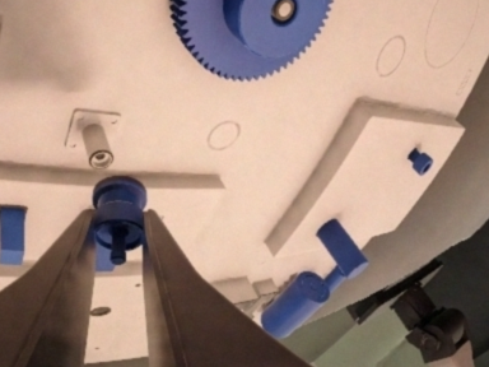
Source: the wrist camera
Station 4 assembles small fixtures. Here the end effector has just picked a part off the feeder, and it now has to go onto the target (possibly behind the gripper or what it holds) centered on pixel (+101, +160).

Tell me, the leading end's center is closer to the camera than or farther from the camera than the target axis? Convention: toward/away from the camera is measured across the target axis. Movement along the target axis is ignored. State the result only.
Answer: Closer
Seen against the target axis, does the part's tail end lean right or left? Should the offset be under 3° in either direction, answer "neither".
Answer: Left
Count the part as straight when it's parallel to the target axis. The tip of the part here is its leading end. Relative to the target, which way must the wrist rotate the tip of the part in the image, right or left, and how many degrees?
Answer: Left, 14 degrees
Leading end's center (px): [119, 193]
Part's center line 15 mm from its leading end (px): [118, 237]
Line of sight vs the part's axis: 46°
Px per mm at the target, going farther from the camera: 2.2
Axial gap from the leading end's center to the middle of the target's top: 24.7 mm
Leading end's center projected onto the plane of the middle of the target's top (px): [101, 137]
